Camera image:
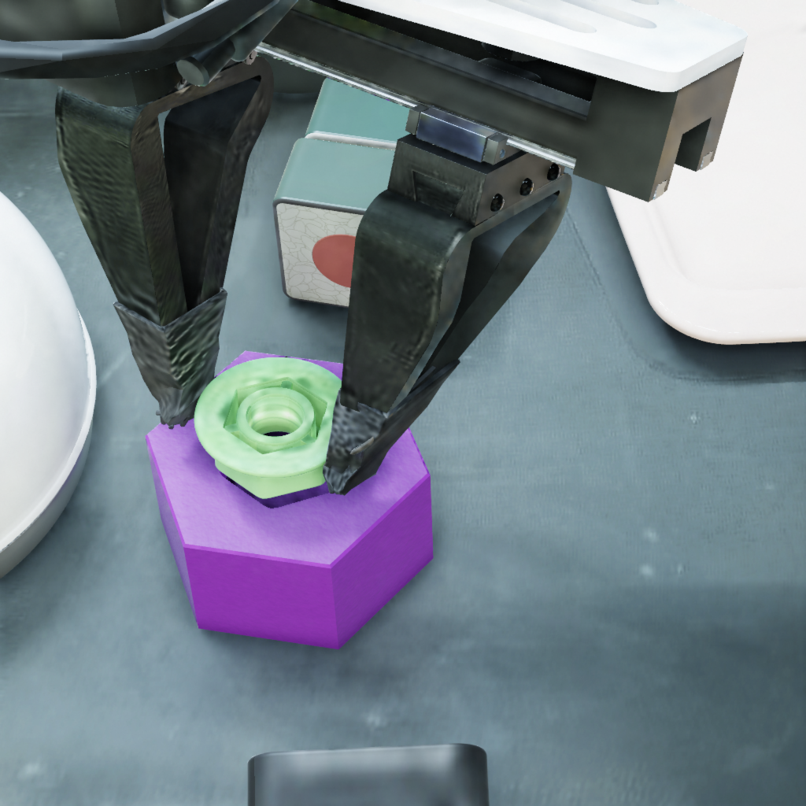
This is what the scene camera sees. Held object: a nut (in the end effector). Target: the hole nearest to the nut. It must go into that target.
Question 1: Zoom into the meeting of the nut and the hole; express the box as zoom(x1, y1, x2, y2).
zoom(120, 350, 390, 620)
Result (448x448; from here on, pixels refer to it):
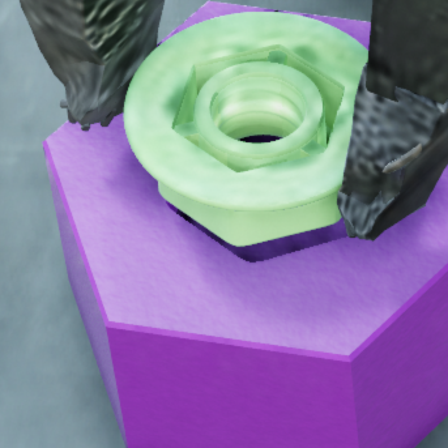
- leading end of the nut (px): [261, 172]
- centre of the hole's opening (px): [276, 171]
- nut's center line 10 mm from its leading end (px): [259, 119]
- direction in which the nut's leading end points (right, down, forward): [-0.01, 0.69, 0.72]
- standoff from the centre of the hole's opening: 3.1 mm
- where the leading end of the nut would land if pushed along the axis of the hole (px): [263, 186]
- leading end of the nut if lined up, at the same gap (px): [274, 156]
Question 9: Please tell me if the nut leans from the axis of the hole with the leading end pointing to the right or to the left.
left
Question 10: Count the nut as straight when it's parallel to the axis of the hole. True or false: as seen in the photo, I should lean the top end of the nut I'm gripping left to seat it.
True
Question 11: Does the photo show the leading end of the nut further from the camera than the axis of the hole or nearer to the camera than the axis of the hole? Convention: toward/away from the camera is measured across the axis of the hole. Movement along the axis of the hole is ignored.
nearer
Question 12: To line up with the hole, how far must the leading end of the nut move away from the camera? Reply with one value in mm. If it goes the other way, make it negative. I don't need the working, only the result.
+2.3
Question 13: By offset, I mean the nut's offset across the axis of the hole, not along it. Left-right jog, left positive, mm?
-1.9 mm
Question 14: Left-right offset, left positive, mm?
1.9 mm
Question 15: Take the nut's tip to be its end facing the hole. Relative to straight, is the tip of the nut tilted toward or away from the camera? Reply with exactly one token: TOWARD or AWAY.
TOWARD
